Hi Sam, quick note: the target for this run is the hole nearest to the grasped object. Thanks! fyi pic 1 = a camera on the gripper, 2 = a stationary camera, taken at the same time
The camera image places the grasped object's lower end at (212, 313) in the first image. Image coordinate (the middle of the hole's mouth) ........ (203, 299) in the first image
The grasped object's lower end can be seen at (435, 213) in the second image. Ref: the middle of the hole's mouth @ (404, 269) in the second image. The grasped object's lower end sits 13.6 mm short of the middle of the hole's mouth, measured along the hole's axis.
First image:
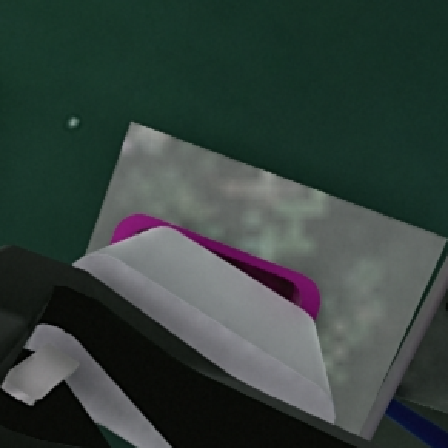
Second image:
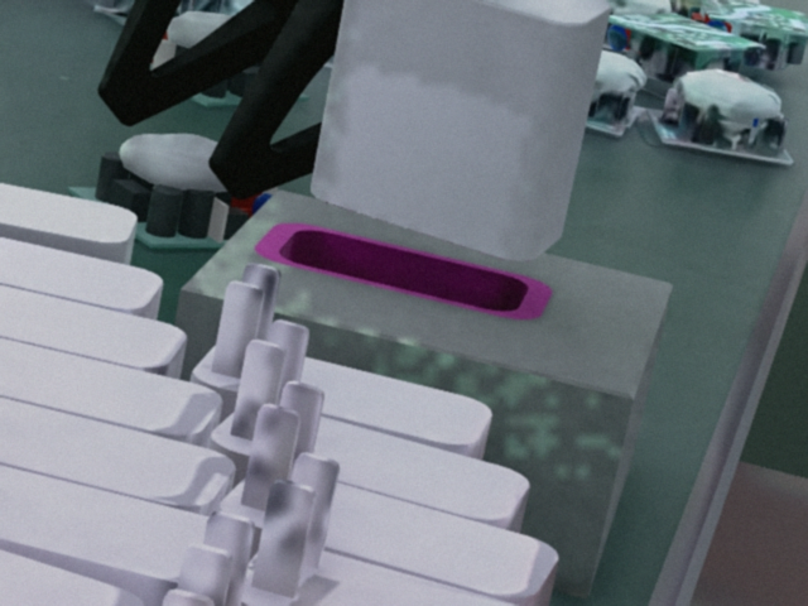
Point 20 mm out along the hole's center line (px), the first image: (194, 310)
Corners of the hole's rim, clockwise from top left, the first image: (136, 220), (308, 287), (271, 378), (104, 310)
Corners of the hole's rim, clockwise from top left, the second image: (300, 225), (532, 281), (514, 316), (272, 257)
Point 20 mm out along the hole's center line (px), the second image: (423, 179)
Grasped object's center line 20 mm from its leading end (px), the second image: (453, 124)
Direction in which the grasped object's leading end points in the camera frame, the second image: [-0.18, 0.91, 0.38]
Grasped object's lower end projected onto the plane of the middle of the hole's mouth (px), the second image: (423, 274)
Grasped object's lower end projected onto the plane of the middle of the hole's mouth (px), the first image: (216, 306)

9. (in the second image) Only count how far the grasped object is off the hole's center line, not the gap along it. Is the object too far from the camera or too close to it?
Too close to the camera, by 0.9 mm.

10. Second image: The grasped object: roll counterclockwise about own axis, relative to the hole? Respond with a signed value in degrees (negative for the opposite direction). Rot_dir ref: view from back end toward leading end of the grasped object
-11

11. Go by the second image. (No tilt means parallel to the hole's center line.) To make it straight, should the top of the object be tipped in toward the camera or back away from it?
It should be tipped 5 degrees back away from the camera.

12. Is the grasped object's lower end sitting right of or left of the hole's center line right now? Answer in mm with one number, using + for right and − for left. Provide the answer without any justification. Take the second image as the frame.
4.0

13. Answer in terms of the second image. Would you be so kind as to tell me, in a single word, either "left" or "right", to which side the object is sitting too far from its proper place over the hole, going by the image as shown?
right

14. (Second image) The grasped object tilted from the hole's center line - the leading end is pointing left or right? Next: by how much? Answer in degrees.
0°

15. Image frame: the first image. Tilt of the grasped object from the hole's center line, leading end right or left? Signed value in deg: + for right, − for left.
2

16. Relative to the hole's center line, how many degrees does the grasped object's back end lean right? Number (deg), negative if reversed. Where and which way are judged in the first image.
-2

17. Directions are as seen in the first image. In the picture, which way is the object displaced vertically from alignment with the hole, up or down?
Down

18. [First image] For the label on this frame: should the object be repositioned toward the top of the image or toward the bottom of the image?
Top
